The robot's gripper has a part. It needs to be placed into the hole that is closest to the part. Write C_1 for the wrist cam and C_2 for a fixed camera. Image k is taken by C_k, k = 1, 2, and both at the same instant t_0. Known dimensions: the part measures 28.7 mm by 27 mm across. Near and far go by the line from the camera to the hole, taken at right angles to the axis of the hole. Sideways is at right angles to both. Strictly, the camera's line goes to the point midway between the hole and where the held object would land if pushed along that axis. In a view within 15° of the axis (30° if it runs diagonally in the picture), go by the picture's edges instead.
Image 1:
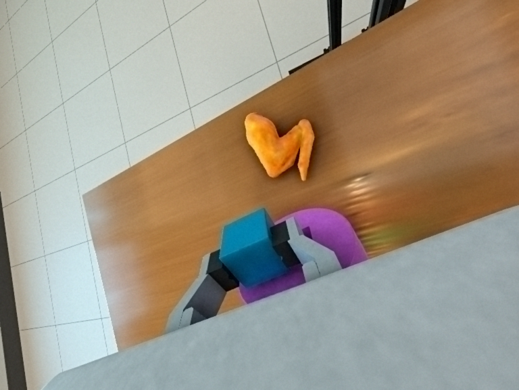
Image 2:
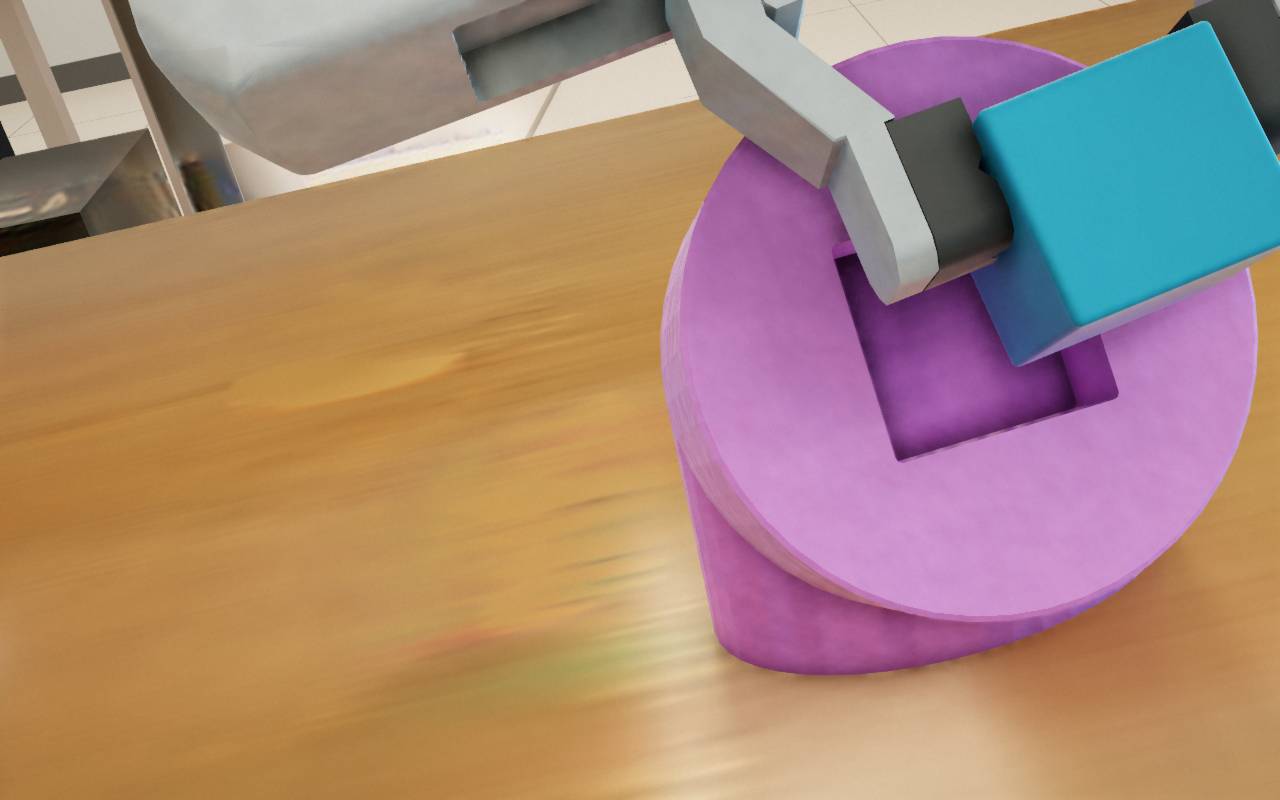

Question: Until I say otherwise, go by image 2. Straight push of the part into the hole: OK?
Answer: No. Swing the part's tail end 5° down in the image and 5° farther from the camera, pivoting on its leading end. Roll it 6° clockwise, as seen from its tail end. Move the part 4.5 mm down in the image and 15.0 mm closer to the camera. Then push it straight in.
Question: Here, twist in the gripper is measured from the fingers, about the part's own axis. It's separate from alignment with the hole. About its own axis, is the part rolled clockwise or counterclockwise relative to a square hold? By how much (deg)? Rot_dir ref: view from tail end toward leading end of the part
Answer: counterclockwise, 1°
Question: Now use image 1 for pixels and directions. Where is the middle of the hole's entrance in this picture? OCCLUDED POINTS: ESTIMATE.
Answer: (289, 251)
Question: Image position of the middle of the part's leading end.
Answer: (266, 262)
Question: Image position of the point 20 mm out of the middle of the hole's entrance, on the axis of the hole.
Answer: (273, 229)
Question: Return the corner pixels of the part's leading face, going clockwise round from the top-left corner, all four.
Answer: (245, 255), (283, 238), (291, 271), (245, 289)
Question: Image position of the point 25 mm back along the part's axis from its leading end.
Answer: (246, 235)
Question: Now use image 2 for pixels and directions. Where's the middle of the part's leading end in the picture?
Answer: (1069, 236)
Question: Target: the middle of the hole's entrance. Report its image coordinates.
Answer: (975, 321)
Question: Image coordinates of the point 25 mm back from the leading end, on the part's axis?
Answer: (1133, 179)
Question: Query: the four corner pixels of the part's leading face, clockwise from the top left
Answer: (929, 186), (1124, 107), (1212, 288), (1012, 370)
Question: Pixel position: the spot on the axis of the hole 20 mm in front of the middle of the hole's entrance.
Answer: (1031, 295)
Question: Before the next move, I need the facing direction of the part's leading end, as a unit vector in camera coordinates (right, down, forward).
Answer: [0.03, 0.14, 0.99]
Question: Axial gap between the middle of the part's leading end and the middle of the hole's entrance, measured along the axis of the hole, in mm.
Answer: 5.0 mm
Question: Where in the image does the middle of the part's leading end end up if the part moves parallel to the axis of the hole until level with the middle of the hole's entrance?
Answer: (1054, 244)
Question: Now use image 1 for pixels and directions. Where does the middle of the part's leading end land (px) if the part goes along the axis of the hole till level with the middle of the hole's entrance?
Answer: (270, 267)
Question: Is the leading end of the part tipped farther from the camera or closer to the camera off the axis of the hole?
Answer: farther
